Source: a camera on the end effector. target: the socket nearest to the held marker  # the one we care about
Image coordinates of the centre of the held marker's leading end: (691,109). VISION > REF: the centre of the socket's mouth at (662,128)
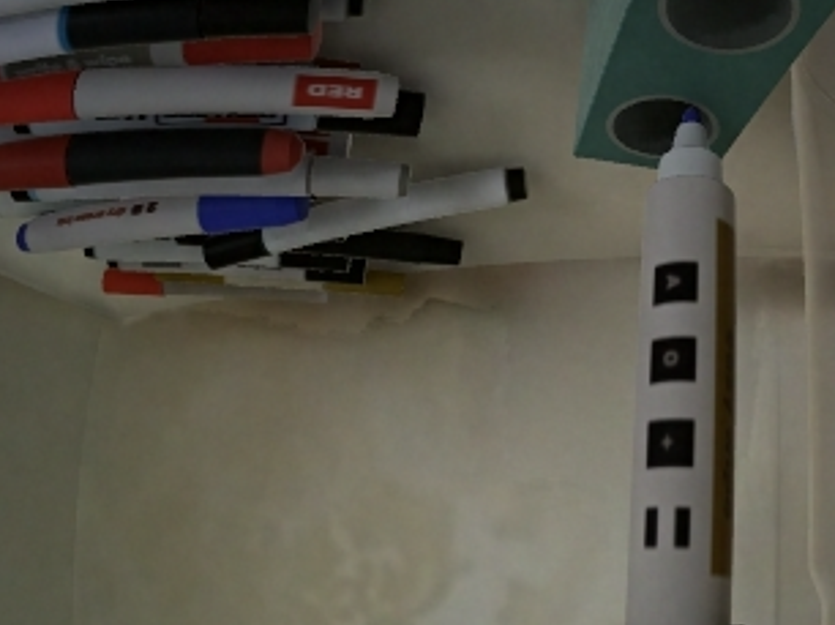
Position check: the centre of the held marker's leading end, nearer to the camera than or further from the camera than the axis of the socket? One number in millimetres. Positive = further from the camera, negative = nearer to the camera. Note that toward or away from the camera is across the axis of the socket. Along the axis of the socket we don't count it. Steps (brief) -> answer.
Leading end at (691,109), socket at (662,128)
Gap along the axis ≈ 0.4 mm
Pushed straight in, it lands at (691,108)
Its miss has a component of 21.3 px nearer to the camera
Scale that way ≈ 2.72 px/mm
Offset = 21.3 / 2.72 = 7.8 mm
Answer: -7.8
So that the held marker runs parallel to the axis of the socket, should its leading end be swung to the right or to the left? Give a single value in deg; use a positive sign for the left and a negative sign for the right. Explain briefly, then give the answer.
Leading end at (691,109)
50 mm back along its center line: (687,324)
If it were straight, that would be at (689,329)
The difference has a component of 3.1 px to the left
At about 5.61 px/mm, that's 3.1 / 5.61 = 0.6 mm
Its back end leans asin(0.6 / 50) = 1° that way, so its leading end points to the right
Answer: +1
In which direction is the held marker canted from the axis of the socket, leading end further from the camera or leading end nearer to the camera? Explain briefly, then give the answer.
If it were straight, the held marker would be seen about 52° from end-on
It's seen about 49° from end-on
Its back end leans 52 - 49 = 3° nearer to the camera, so its leading end points further from the camera
Answer: further
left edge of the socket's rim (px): (612,128)
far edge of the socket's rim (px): (663,155)
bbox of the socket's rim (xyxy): [612, 98, 712, 155]
